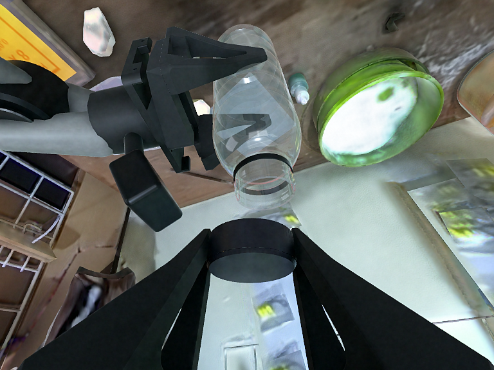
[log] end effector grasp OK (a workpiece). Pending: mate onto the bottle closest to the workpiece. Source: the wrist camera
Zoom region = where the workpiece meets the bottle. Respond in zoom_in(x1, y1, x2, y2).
zoom_in(160, 50, 390, 280)
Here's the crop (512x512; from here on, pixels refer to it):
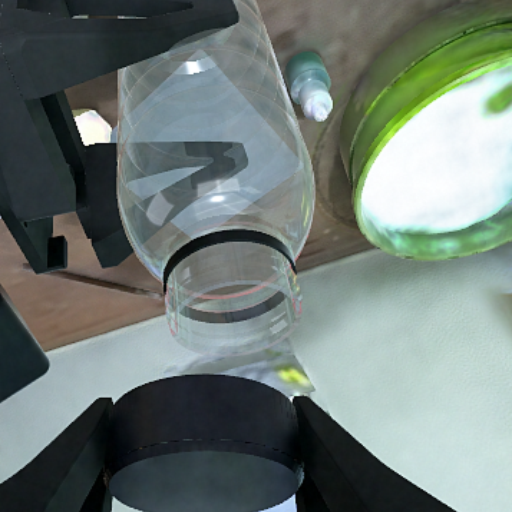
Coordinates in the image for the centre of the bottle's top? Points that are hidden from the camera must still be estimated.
(235, 322)
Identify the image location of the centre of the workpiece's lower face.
(202, 422)
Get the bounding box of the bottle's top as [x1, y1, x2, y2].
[169, 280, 301, 356]
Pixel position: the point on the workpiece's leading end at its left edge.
(110, 427)
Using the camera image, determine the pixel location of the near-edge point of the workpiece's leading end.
(192, 373)
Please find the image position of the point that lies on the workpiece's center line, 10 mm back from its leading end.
(203, 469)
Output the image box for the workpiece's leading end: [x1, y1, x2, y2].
[108, 373, 296, 459]
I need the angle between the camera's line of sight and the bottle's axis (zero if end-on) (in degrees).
56.0
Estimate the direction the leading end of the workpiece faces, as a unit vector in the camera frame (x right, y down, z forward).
[-0.01, -0.78, 0.63]
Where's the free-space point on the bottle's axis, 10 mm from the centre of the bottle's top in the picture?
(240, 353)
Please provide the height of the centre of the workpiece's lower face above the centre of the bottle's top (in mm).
36.2
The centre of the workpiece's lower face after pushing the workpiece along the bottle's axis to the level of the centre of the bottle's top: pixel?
(189, 286)
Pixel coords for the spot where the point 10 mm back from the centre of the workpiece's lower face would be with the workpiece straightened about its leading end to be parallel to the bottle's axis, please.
(206, 469)
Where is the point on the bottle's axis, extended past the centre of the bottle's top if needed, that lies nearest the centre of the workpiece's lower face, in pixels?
(255, 448)
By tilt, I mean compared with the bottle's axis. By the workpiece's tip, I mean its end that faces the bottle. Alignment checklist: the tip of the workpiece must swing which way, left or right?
left
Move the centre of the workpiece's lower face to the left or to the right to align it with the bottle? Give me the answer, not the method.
right
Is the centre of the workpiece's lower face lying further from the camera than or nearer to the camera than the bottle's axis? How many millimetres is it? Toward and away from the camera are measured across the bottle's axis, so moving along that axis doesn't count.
18.4 mm nearer
